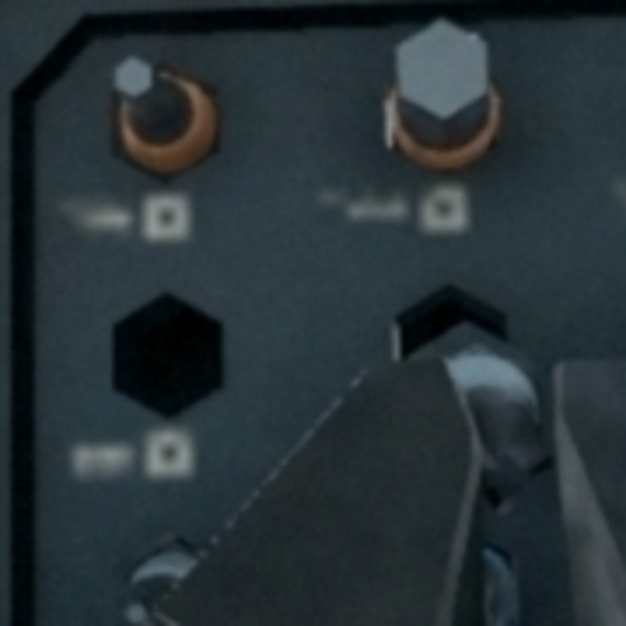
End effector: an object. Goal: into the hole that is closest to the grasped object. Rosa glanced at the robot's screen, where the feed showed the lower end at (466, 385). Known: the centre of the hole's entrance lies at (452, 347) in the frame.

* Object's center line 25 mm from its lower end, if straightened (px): (469, 355)
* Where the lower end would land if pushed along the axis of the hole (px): (465, 396)

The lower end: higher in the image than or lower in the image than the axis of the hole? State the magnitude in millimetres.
Lower, 3.1 mm

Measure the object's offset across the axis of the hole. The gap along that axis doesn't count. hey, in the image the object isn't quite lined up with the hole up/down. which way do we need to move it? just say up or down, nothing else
up

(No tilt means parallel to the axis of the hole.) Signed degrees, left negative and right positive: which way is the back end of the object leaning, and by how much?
+3.5°

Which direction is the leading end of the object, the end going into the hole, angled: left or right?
left
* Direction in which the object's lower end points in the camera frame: [0.02, -0.04, 1.00]

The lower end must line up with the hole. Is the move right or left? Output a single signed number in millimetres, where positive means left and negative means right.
0.8

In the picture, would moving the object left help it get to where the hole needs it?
Yes
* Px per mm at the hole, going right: 16.0

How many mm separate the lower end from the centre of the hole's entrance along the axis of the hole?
Unclear from nearly end-on: roughly 7 to 21 mm. A look from the side would settle it.
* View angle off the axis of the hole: 4.0 degrees

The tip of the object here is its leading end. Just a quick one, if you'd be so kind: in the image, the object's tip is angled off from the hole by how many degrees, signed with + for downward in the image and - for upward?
-12.0°

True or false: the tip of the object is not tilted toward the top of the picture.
False
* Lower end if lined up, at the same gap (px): (451, 330)
